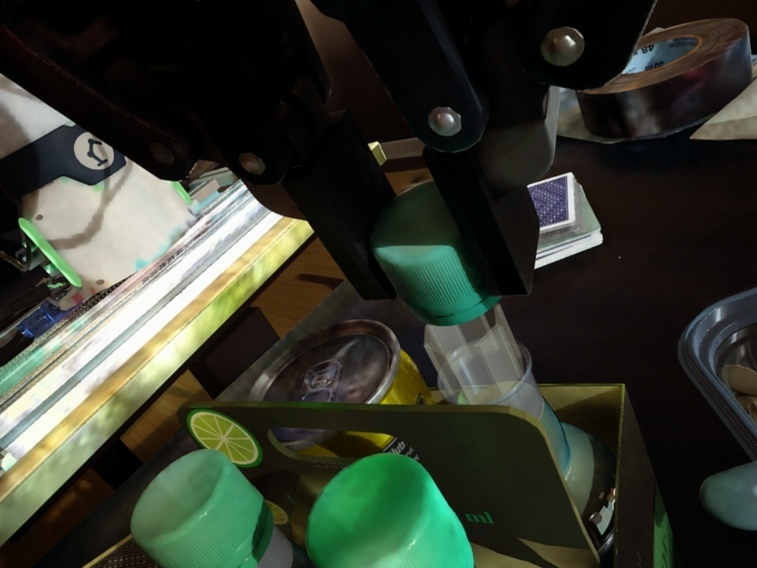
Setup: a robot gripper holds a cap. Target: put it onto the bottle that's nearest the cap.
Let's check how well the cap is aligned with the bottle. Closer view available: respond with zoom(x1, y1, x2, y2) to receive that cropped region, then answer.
zoom(330, 120, 620, 410)
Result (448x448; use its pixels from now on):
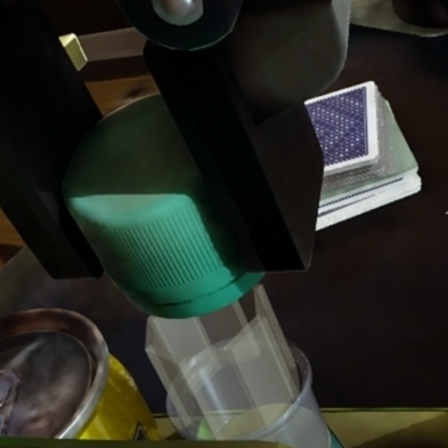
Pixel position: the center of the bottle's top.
(203, 317)
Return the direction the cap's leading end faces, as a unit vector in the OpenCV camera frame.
[0.43, 0.64, 0.64]
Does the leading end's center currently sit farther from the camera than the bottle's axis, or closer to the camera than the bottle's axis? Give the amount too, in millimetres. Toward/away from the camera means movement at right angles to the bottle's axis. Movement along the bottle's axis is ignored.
Closer, 0.9 mm
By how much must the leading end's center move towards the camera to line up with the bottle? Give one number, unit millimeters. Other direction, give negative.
-0.9
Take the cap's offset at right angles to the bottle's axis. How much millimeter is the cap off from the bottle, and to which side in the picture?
3.3 mm to the right
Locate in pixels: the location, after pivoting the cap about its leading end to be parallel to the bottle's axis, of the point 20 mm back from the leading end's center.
(144, 137)
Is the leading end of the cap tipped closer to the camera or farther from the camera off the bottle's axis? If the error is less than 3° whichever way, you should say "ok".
Farther
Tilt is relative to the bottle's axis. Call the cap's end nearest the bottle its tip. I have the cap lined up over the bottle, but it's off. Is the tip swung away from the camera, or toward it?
Away from the camera.
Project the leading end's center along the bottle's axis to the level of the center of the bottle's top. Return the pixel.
(224, 311)
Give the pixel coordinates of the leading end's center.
(197, 251)
